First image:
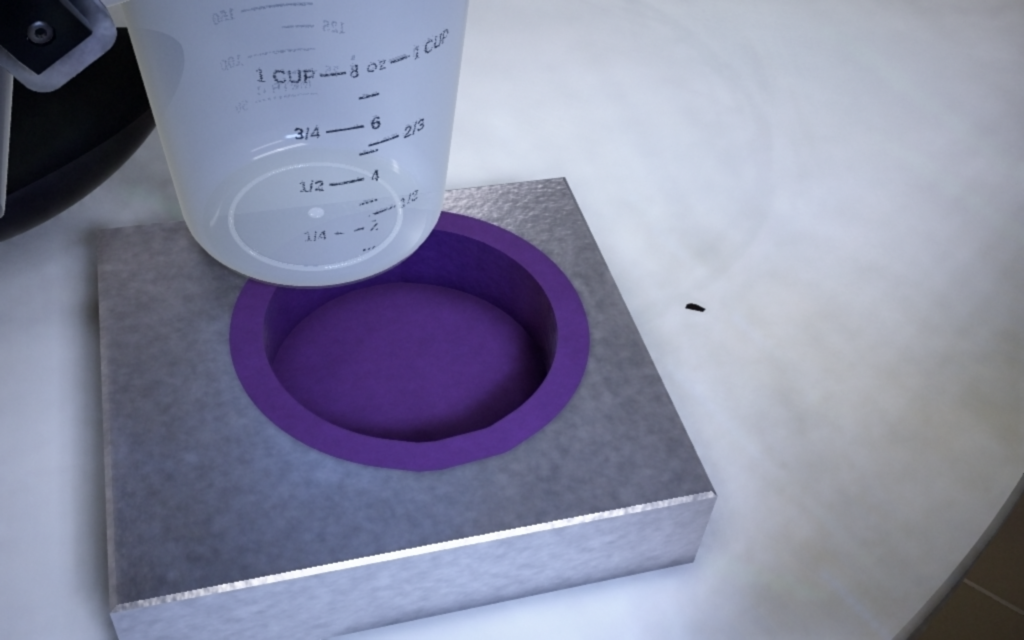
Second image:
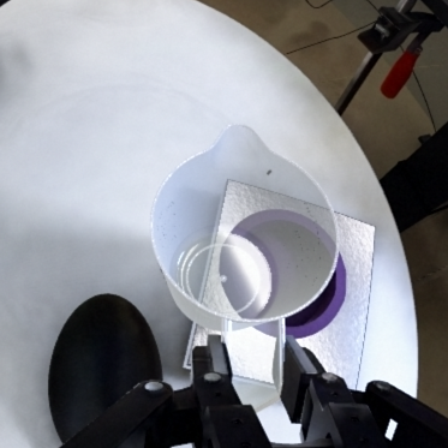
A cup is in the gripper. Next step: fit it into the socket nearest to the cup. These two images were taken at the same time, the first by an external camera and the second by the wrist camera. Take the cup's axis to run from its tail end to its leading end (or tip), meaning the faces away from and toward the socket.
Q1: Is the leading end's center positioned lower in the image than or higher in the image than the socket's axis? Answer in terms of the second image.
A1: Lower
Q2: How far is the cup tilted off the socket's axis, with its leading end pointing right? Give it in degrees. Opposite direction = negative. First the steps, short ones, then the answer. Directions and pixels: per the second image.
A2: Leading end at (223, 279)
50 mm back along its center line: (235, 252)
If it were straight, that would be at (240, 253)
The difference has a component of 4.8 px left
At about 1.95 px/mm, that's 4.8 / 1.95 = 2.5 mm
Its tail end leans asin(2.5 / 50) = 3° that way, so its leading end points right
So: 3
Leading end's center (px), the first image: (316, 215)
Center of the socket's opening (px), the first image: (411, 324)
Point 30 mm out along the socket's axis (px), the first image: (413, 235)
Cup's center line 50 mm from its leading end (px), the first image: (303, 50)
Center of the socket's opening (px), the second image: (286, 271)
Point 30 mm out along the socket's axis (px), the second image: (302, 257)
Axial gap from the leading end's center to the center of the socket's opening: 4.2 mm
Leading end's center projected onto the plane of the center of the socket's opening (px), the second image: (221, 280)
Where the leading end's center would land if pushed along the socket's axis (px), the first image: (317, 227)
